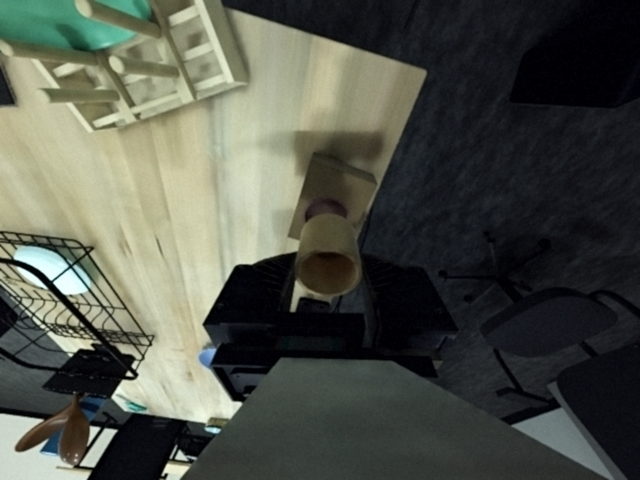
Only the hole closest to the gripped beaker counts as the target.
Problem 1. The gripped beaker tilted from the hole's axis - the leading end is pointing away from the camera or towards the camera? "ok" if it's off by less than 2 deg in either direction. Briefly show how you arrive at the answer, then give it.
Leading end at (328, 237)
50 mm back along its center line: (327, 269)
If it were straight, that would be at (326, 269)
The difference has a component of 0.1 px away from the camera
At about 0.84 px/mm, that's 0.1 / 0.84 = 0.1 mm
Its tail end leans asin(0.1 / 50) = 0° that way
Answer: ok
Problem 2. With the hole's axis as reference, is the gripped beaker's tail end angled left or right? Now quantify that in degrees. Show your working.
Leading end at (328, 237)
50 mm back along its center line: (327, 269)
If it were straight, that would be at (326, 269)
The difference has a component of 1.6 px right
At about 1.14 px/mm, that's 1.6 / 1.14 = 1.4 mm
Its tail end leans asin(1.4 / 50) = 2° that way, so its leading end points left
Answer: 2 deg right
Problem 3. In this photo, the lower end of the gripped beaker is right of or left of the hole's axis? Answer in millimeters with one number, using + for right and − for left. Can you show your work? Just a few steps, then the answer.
Leading end at (328, 237), hole at (326, 219)
Gap along the axis ≈ 61.7 mm
Pushed straight in, it lands at (329, 210)
Its miss has a component of 2.7 px right
Scale that way ≈ 0.75 px/mm
Offset = 2.7 / 0.75 = 3.6 mm
Answer: 3.6
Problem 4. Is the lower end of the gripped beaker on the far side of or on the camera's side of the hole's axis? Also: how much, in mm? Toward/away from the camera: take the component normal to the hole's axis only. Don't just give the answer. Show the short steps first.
Leading end at (328, 237), hole at (326, 219)
Gap along the axis ≈ 61.7 mm
Pushed straight in, it lands at (329, 210)
Its miss has a component of 8.5 px towards the camera
Scale that way ≈ 0.66 px/mm
Offset = 8.5 / 0.66 = 12.9 mm
Answer: 12.9 mm to the camera's side
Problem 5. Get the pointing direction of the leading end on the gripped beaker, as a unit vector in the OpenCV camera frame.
[0.04, -0.58, 0.81]
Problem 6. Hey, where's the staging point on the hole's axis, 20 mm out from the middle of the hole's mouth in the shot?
(325, 226)
